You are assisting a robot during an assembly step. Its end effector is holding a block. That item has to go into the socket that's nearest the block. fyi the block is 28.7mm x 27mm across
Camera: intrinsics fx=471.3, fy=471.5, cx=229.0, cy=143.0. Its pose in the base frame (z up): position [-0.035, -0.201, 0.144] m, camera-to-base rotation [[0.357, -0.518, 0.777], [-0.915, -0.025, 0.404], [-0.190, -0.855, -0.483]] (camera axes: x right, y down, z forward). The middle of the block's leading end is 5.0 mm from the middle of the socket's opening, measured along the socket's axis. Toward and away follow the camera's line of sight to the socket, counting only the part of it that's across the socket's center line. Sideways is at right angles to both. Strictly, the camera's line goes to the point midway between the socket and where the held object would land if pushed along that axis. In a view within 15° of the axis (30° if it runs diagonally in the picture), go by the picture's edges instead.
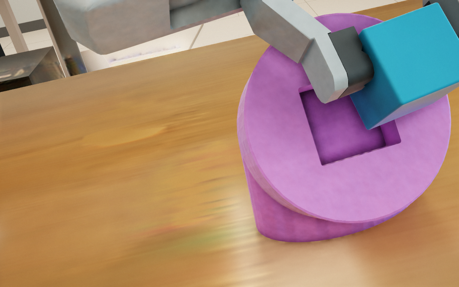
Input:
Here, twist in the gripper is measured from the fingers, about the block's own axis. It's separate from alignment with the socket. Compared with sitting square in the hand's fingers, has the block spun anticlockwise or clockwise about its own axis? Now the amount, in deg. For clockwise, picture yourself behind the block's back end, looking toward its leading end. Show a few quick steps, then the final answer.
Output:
Across its leading end, its midline runs from (367, 53) to (400, 117)
Square in the fingers, that would run from (367, 53) to (399, 117)
So it's rolled about 1° anticlockwise
Answer: 1° anticlockwise
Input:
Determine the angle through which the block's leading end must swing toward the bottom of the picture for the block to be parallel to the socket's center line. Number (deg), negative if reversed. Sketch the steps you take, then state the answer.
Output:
Leading end at (383, 84)
20 mm back along its center line: (408, 62)
If it were straight, that would be at (408, 71)
The difference has a component of 8.1 px toward the top of the picture
At about 3.03 px/mm, that's 8.1 / 3.03 = 2.7 mm
Its back end leans asin(2.7 / 20) = 8° that way, so its leading end points toward the bottom of the picture
Answer: -8
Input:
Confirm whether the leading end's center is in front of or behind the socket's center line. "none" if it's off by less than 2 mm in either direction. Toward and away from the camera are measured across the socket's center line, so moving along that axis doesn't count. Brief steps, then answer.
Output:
Leading end at (383, 84), socket at (349, 115)
Gap along the axis ≈ 5.0 mm
Pushed straight in, it lands at (378, 87)
Its miss has a component of 37.9 px away from the viewer
Scale that way ≈ 2.52 px/mm
Offset = 37.9 / 2.52 = 15.0 mm
Answer: Behind
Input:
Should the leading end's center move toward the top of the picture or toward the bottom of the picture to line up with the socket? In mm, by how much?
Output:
4.5 mm down
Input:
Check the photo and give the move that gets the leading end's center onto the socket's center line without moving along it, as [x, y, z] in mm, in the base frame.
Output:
[-11.1, 9.3, -6.0]
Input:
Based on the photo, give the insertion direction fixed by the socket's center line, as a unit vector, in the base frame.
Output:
[0.69, 0.47, -0.55]
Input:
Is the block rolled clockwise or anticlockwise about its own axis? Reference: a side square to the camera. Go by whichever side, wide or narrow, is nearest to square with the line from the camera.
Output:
Clockwise
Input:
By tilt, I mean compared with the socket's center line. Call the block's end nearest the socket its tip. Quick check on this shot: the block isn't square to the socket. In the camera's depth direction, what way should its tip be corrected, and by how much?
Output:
Away from the camera, 5°
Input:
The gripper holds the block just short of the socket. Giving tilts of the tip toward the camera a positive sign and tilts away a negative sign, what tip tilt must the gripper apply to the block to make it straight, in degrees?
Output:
-5°
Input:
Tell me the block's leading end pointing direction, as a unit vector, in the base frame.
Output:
[0.59, 0.47, -0.66]
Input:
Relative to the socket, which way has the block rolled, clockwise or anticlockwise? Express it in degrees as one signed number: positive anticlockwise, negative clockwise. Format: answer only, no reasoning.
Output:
6
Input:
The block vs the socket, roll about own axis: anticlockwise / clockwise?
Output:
Anticlockwise
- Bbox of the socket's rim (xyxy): [297, 65, 401, 166]
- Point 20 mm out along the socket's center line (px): (370, 106)
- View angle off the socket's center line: 21°
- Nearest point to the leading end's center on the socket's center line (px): (354, 113)
